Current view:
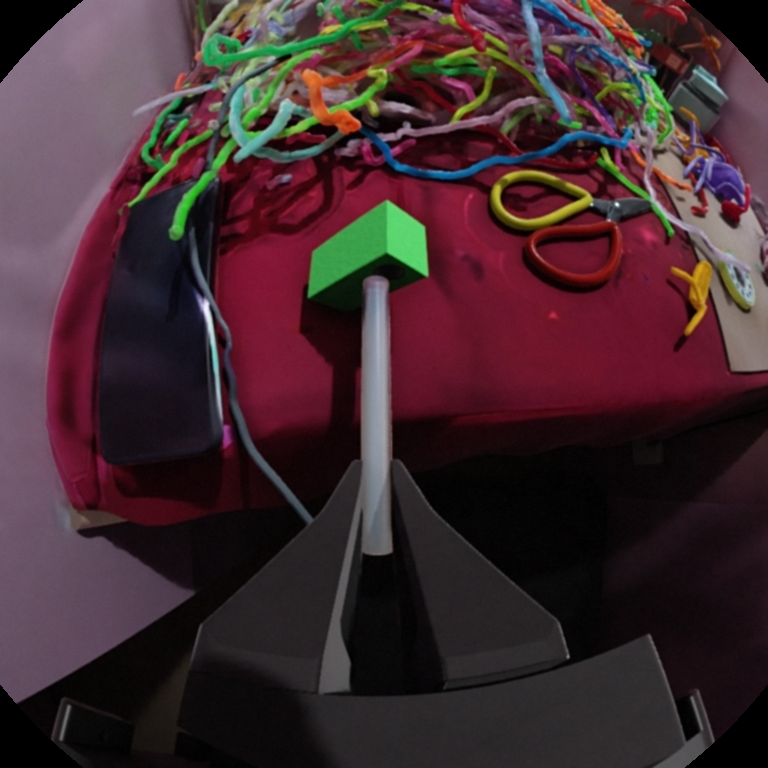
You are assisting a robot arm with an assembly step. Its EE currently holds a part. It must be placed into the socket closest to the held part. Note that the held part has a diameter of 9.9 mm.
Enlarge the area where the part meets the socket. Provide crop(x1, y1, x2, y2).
crop(320, 250, 470, 400)
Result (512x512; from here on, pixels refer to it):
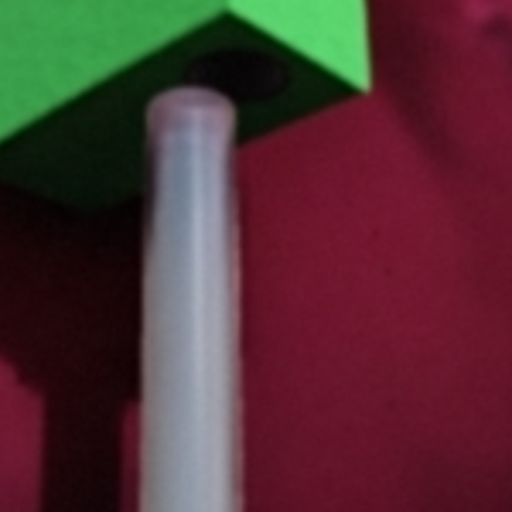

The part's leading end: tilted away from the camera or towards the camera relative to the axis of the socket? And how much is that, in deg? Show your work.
Leading end at [190, 112]
30 mm back along its center line: [190, 353]
If it were straight, that would be at [187, 361]
The difference has a component of 7.1 px towards the camera
At about 2.91 px/mm, that's 7.1 / 2.91 = 2.4 mm
Its rear end leans asin(2.4 / 30) = 5° that way, so its leading end points away from the camera
So: 5° away

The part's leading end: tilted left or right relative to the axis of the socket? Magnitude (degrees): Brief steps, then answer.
Leading end at [190, 112]
30 mm back along its center line: [190, 353]
If it were straight, that would be at [187, 361]
The difference has a component of 3.5 px right
At about 9.57 px/mm, that's 3.5 / 9.57 = 0.4 mm
Its rear end leans asin(0.4 / 30) = 1° that way, so its leading end points left
So: 1° left

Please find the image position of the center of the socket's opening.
[236, 77]

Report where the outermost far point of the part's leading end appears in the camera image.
[191, 136]

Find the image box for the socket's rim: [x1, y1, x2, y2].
[190, 52, 283, 100]

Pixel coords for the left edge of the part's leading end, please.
[146, 113]

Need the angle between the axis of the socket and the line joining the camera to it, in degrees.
58

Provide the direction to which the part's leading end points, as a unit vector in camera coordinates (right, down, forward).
[-0.01, -0.95, 0.30]

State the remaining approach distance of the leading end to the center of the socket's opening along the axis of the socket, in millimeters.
3.8 mm

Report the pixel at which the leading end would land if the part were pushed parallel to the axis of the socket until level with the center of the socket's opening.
[191, 84]

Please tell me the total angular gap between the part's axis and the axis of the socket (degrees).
5
